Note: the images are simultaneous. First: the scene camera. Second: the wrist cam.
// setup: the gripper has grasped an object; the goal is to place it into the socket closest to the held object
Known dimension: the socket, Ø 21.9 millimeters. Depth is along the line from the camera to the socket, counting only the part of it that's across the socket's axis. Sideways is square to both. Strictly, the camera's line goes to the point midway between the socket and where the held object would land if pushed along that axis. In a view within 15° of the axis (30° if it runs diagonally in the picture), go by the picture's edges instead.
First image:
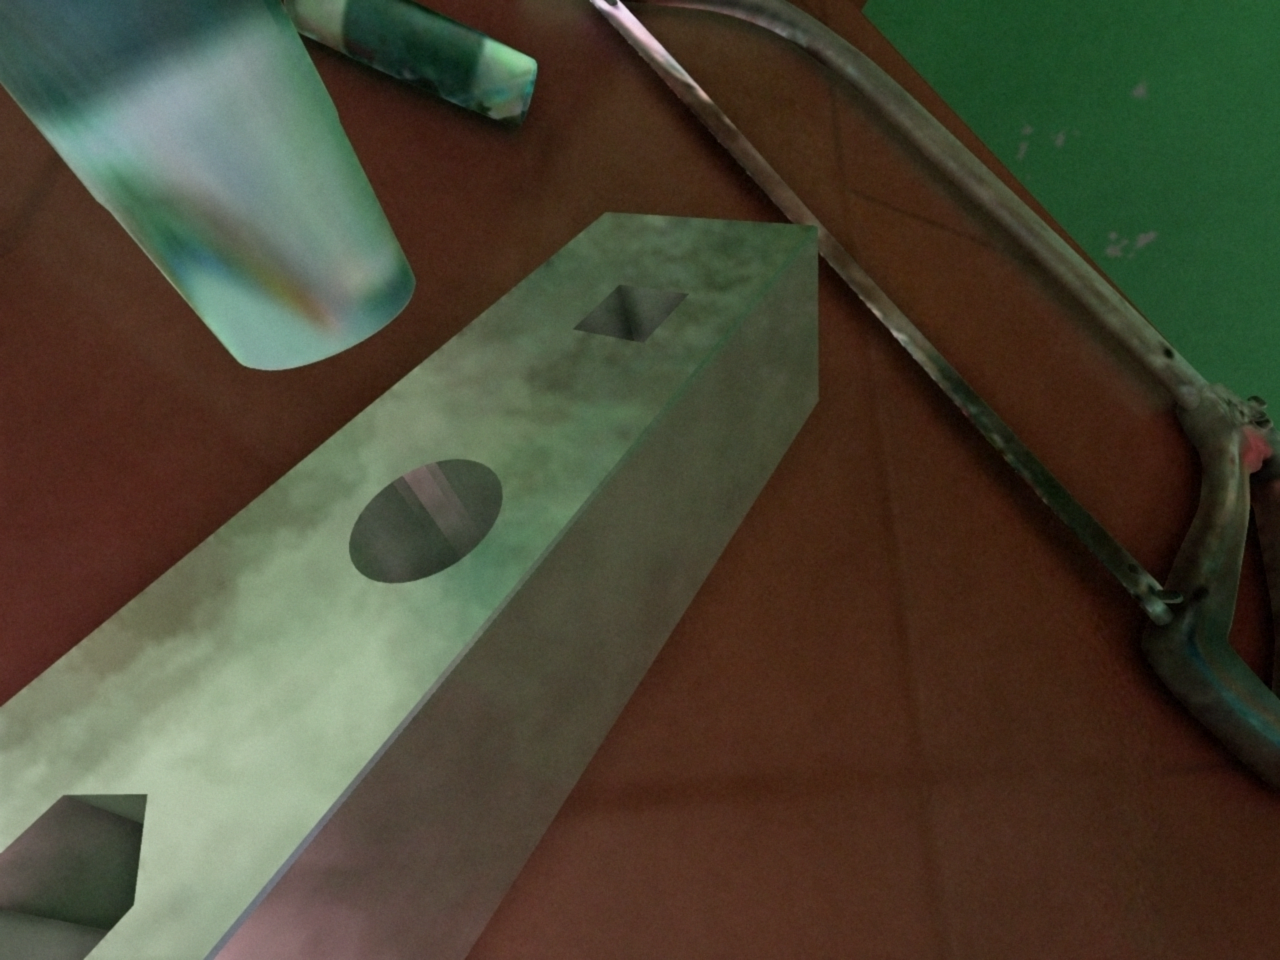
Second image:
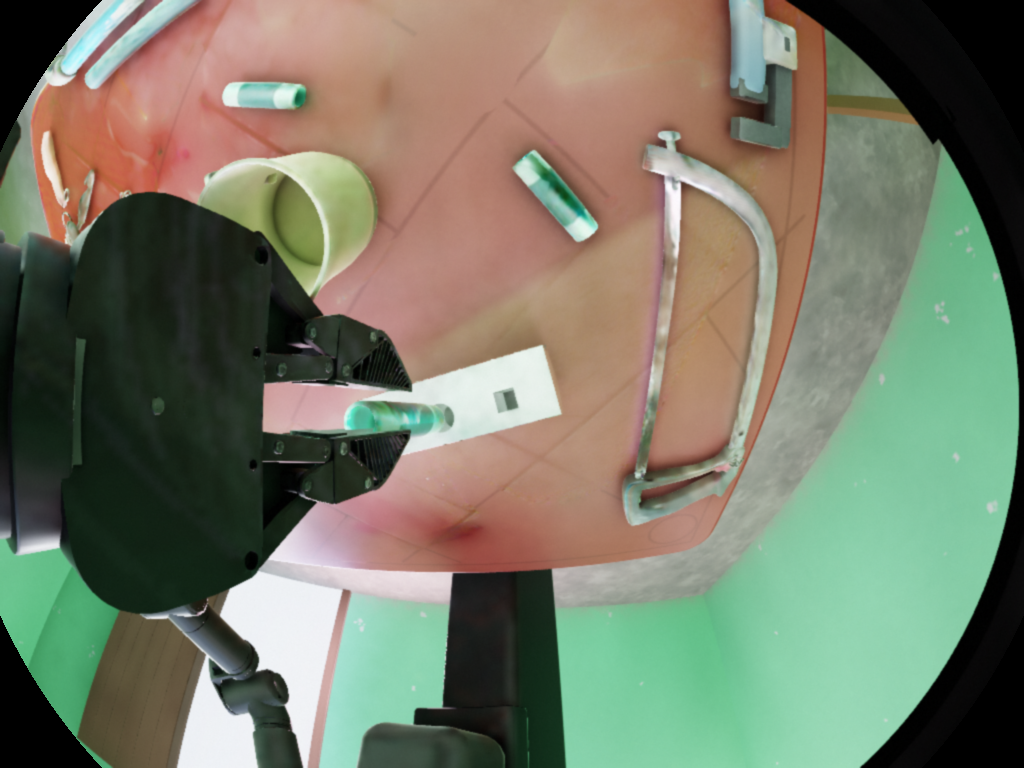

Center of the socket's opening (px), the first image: [426, 515]
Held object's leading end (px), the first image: [331, 319]
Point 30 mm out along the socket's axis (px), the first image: [293, 329]
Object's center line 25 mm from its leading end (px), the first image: [152, 43]
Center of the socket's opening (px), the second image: [440, 418]
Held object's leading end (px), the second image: [431, 419]
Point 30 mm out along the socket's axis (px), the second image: [425, 420]
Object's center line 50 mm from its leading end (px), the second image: [399, 420]
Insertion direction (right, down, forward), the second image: [0.16, 0.02, 0.99]
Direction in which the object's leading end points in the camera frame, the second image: [0.16, 0.07, 0.99]
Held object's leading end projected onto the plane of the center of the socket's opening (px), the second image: [445, 417]
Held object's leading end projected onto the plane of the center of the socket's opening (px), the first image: [446, 496]
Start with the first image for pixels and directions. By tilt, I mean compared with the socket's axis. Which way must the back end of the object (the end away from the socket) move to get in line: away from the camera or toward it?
Toward it
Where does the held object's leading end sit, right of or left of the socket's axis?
Right
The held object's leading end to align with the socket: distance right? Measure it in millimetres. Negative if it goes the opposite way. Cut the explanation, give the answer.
-3.7
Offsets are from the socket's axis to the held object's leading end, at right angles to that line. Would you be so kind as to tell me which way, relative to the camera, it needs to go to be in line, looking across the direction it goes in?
Toward the camera
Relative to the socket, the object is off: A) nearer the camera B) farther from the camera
B
